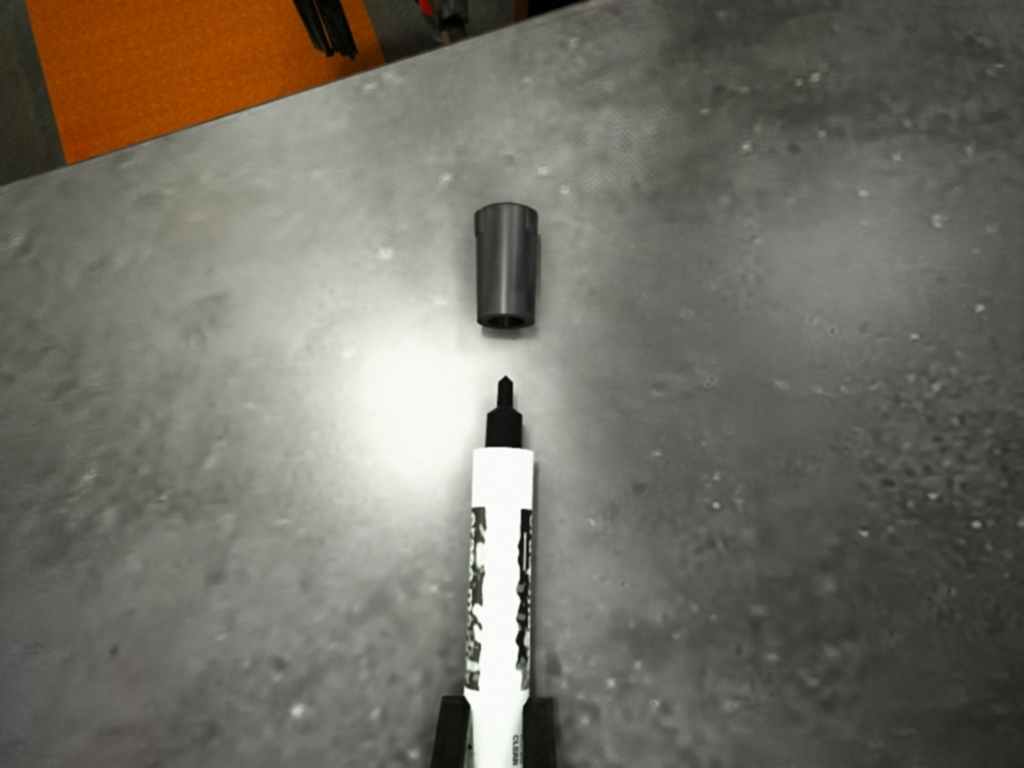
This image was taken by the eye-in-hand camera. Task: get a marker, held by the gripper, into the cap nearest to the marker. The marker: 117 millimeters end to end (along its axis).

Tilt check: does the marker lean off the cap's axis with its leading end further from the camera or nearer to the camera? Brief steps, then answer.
If it were straight, the marker would be seen about 79° from end-on
It's seen about 76° from end-on
Its back end leans 79 - 76 = 3° nearer to the camera, so its leading end points further from the camera
Answer: Further
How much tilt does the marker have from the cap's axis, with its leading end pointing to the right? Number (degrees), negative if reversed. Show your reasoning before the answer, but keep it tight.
Leading end at (505, 375)
50 mm back along its center line: (500, 565)
If it were straight, that would be at (504, 564)
The difference has a component of 3.8 px to the left
At about 3.9 px/mm, that's 3.8 / 3.9 = 1.0 mm
Its back end leans asin(1.0 / 50) = 1° that way, so its leading end points to the right
Answer: 1
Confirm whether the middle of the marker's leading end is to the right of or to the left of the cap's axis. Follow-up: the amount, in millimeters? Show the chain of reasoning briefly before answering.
Leading end at (505, 375), cap at (505, 321)
Gap along the axis ≈ 15.5 mm
Pushed straight in, it lands at (506, 320)
Its miss has a component of 0.3 px to the right
Scale that way ≈ 3.61 px/mm
Offset = 0.3 / 3.61 = 0.1 mm
Answer: Right, 0.1 mm
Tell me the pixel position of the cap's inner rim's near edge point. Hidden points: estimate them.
(506, 316)
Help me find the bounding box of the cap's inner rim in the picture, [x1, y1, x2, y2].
[487, 316, 524, 326]
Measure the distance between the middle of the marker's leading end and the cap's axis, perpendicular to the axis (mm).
1.6 mm
